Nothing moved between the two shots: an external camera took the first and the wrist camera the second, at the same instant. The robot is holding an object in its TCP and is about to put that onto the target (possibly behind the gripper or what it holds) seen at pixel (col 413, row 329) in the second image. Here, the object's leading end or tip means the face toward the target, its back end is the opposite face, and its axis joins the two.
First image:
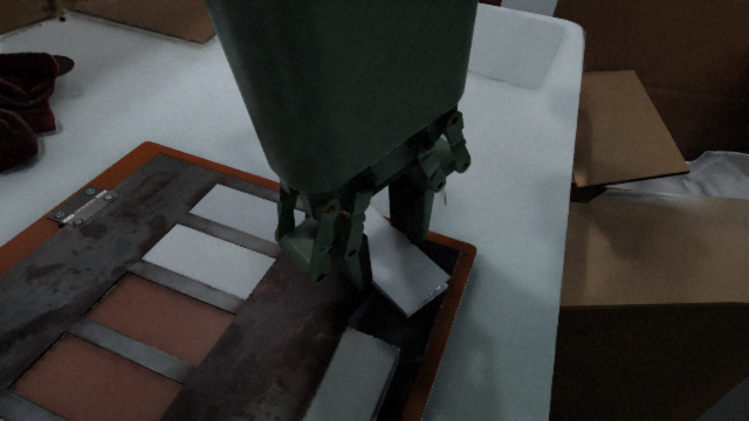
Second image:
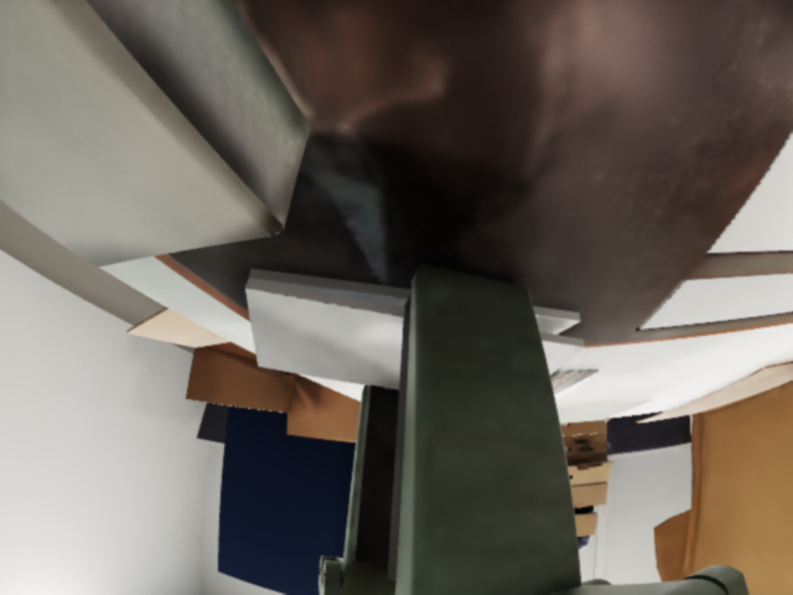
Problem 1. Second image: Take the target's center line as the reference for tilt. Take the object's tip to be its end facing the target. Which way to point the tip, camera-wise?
Toward the camera.
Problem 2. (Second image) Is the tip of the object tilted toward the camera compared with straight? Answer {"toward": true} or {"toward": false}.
{"toward": false}
